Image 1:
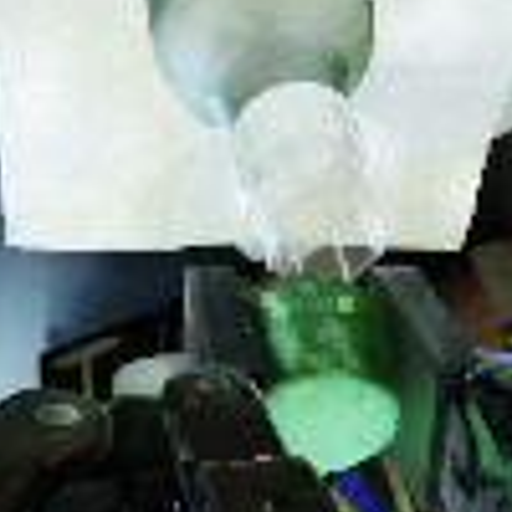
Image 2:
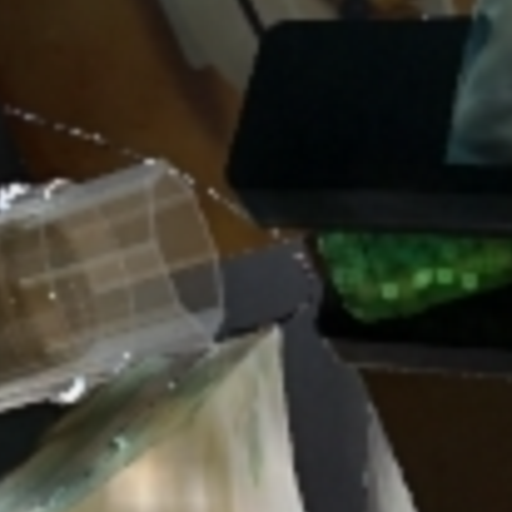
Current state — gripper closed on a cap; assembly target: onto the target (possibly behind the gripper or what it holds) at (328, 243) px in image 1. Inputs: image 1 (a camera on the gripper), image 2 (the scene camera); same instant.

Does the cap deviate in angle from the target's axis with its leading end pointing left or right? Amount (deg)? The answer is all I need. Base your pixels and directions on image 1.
1 degree right
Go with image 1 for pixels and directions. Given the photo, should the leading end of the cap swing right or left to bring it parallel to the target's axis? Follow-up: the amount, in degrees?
1 degree left
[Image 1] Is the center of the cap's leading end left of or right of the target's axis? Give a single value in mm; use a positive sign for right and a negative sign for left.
-8.2
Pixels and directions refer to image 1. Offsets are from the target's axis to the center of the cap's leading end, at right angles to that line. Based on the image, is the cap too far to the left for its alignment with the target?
Yes
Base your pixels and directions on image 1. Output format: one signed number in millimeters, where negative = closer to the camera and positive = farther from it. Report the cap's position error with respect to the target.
2.0
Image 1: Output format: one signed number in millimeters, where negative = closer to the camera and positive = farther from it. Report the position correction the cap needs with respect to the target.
-2.0
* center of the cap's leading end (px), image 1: [298, 329]
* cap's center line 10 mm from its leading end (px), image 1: [309, 376]
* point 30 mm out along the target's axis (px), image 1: [368, 379]
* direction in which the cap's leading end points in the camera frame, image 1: [-0.06, -0.66, 0.75]
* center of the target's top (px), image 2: [186, 248]
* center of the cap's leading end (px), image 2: [334, 211]
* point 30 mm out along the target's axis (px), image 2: [449, 167]
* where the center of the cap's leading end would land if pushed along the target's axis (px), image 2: [210, 249]
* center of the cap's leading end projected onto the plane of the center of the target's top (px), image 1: [282, 265]
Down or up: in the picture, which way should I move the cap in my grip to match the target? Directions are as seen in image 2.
up
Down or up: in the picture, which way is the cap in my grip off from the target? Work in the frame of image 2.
down
